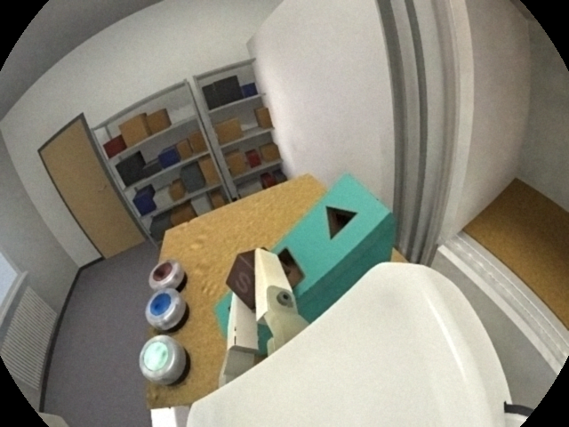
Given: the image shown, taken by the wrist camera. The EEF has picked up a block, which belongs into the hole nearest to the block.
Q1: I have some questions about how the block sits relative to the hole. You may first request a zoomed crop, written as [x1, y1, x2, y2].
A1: [220, 230, 320, 330]
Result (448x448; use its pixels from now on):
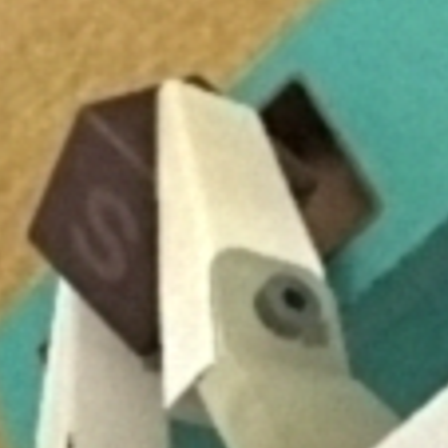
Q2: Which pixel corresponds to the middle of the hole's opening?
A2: [277, 193]
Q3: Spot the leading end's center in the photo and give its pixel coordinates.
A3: [224, 186]
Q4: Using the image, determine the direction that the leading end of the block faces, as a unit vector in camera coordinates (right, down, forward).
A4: [0.54, -0.05, 0.84]
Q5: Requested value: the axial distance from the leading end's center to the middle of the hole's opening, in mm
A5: 16.5 mm
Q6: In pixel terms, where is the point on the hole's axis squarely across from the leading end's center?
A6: [222, 184]
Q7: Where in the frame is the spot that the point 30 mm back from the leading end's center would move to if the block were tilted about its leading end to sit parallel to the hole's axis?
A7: [103, 164]
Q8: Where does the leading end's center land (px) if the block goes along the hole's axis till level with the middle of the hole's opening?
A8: [279, 196]
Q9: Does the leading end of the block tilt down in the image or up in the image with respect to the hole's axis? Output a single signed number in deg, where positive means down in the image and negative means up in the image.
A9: -21
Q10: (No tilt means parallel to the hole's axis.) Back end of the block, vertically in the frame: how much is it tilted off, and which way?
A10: 21°, down
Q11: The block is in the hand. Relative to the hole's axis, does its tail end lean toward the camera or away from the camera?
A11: toward
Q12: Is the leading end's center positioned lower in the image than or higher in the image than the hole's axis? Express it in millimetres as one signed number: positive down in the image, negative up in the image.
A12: 0.4
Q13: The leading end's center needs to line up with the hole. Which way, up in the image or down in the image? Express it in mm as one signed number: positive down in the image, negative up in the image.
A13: -0.4
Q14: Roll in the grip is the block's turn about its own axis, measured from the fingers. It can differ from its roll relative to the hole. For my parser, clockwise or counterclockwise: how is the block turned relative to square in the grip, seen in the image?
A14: counterclockwise
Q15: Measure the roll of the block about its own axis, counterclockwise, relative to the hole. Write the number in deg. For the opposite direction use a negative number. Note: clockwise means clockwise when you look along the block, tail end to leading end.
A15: 10
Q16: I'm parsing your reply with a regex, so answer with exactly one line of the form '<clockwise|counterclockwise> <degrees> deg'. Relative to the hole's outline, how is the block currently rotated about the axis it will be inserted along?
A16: counterclockwise 10 deg
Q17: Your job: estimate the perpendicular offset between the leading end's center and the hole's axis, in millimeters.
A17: 0.7 mm
